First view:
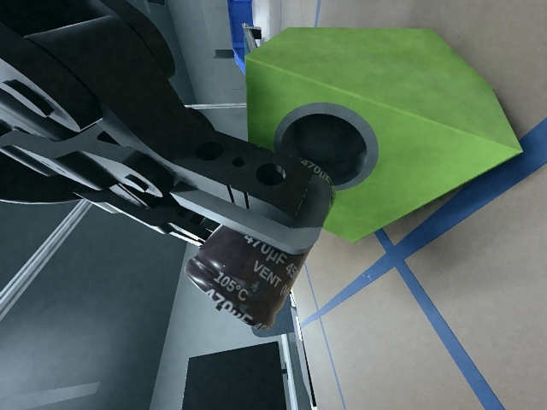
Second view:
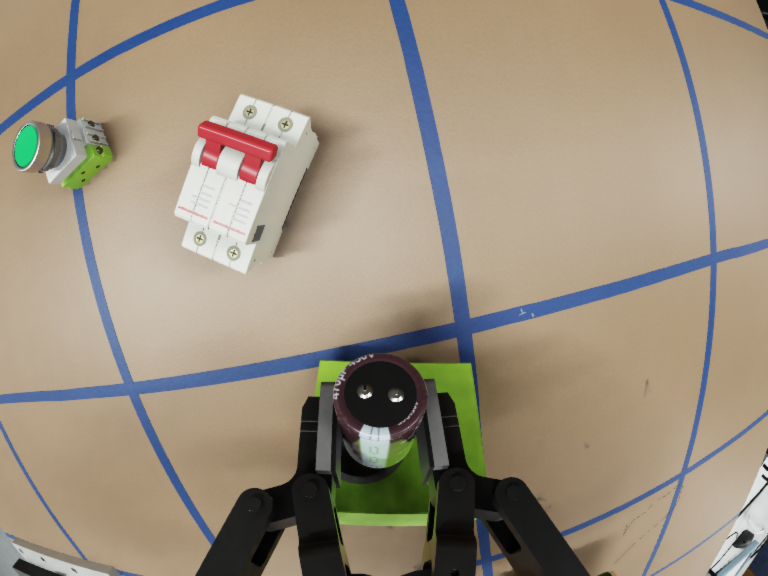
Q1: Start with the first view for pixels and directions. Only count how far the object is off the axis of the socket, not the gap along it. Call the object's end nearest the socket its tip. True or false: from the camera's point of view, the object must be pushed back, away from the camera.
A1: False
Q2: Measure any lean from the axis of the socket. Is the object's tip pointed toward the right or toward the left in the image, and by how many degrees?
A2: Toward the right, 7°
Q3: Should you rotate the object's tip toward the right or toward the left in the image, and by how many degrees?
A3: Toward the left, 7°
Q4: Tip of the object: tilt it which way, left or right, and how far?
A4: 7° to the left
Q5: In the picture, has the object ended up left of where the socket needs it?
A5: Yes
